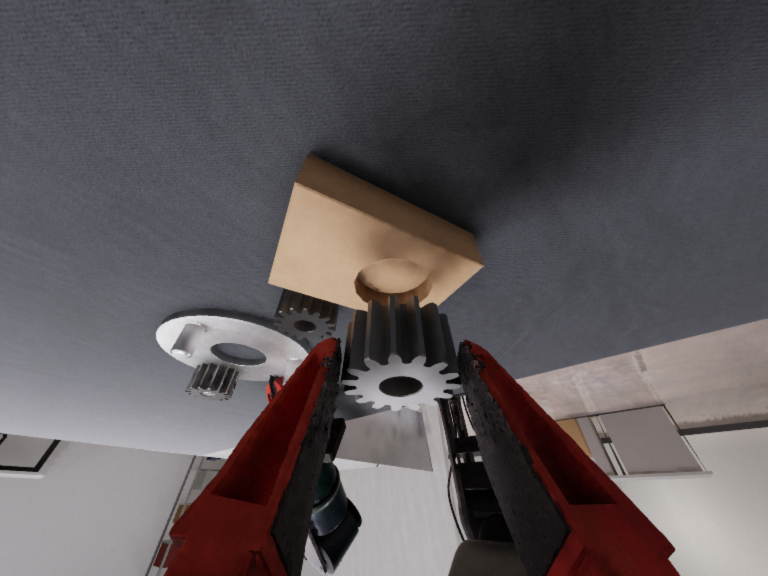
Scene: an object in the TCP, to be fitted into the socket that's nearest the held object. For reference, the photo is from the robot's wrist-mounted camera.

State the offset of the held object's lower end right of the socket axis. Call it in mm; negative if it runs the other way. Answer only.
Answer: 1.9
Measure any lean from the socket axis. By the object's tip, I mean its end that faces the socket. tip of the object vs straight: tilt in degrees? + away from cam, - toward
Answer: +6°
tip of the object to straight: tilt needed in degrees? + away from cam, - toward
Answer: -6°
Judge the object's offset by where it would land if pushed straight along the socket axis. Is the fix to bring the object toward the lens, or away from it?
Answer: Away from the lens, 14.9 mm.
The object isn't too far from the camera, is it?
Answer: No, it isn't.
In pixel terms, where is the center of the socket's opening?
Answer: (393, 286)
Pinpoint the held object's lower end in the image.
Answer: (398, 329)
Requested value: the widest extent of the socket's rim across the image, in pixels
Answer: 77 px
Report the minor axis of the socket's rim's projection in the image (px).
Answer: 51 px
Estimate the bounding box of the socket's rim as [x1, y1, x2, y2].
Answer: [354, 258, 432, 309]
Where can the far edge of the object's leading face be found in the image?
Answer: (398, 356)
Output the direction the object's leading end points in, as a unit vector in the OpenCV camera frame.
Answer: [0.01, -0.68, 0.73]
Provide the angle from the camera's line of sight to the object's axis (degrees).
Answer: 52°
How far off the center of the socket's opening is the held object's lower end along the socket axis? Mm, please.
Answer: 36.7 mm
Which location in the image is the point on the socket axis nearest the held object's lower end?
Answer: (394, 345)
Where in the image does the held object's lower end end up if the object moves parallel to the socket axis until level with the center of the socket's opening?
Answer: (396, 268)
